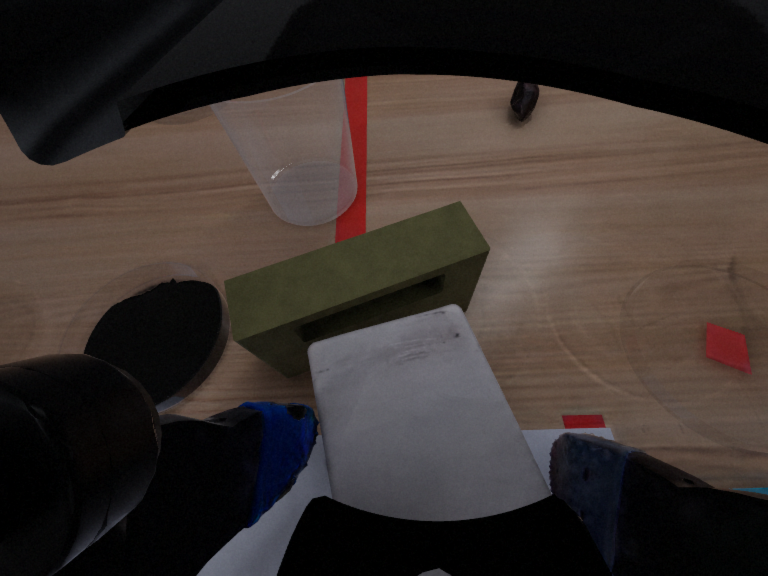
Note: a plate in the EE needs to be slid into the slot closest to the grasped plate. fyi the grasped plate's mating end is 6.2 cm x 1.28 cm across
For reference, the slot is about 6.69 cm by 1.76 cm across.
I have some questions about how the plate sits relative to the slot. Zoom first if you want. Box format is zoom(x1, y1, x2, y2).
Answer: zoom(250, 206, 620, 576)
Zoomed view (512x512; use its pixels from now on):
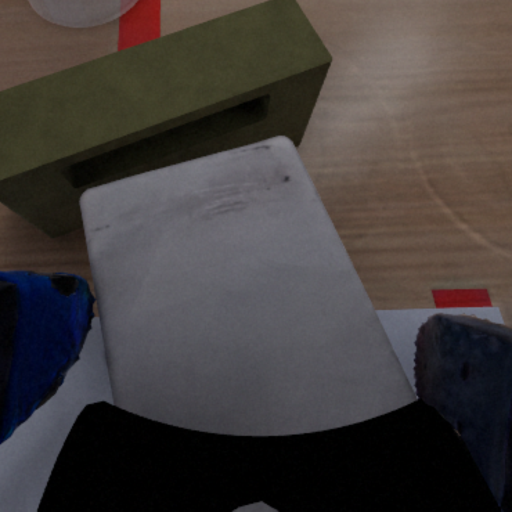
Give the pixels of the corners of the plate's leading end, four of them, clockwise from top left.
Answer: (78, 187), (287, 130), (282, 152), (88, 205)
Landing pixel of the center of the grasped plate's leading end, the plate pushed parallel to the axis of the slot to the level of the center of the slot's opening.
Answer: (173, 134)
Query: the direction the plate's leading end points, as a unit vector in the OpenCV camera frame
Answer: [-0.27, -0.79, 0.55]
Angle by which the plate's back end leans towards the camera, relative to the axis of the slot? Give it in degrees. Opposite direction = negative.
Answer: +6
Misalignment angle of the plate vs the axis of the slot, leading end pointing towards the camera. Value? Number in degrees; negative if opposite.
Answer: -6
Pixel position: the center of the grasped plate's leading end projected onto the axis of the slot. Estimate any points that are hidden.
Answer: (183, 175)
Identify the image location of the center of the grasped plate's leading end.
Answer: (186, 168)
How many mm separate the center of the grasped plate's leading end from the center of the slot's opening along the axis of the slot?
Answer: 12 mm
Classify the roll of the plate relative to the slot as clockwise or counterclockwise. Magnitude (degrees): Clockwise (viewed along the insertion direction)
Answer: 3° clockwise
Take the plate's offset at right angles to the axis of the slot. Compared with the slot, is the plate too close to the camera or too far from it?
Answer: Too close
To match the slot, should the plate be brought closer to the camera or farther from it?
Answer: Farther
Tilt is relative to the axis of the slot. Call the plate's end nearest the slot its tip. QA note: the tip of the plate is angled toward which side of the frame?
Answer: Right
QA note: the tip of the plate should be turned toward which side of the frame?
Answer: Left
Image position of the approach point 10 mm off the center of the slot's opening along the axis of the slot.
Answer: (181, 170)
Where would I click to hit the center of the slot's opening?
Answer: (170, 142)
